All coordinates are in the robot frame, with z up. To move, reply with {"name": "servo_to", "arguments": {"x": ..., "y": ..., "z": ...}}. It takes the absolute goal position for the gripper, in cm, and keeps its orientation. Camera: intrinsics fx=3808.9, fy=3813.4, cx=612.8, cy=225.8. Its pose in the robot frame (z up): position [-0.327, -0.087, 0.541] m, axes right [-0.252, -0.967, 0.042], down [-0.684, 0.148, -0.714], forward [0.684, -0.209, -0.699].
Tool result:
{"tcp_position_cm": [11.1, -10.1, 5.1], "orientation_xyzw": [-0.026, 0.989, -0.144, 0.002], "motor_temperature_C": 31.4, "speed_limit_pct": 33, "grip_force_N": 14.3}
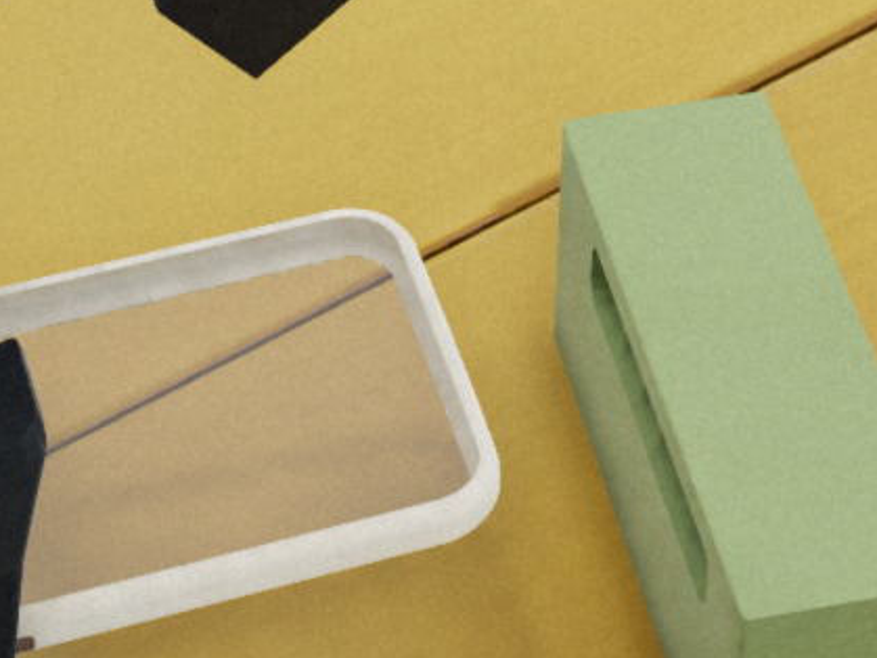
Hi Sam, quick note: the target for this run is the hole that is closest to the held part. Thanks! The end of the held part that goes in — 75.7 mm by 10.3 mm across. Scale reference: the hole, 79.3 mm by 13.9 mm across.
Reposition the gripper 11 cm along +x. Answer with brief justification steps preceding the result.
Now at [11.1, -10.1, 5.1]
Move by [11.0, 0.0, 0.0]
x: 11.1 + 11.0 = 22.1
y: -10.1 + 0.0 = -10.1
z: 5.1 + 0.0 = 5.1
=> {"name": "servo_to", "arguments": {"x": 22.1, "y": -10.1, "z": 5.1}}
